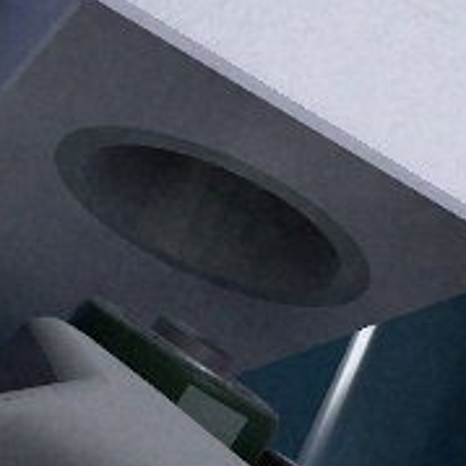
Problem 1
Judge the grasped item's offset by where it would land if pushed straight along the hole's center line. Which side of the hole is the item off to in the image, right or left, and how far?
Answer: Right, 2.0 mm

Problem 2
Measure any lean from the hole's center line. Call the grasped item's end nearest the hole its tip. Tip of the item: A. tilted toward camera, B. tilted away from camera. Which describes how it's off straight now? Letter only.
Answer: A

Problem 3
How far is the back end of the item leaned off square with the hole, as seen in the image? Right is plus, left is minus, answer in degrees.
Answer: -9°

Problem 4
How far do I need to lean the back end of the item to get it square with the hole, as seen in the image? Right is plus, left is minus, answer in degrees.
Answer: 9°
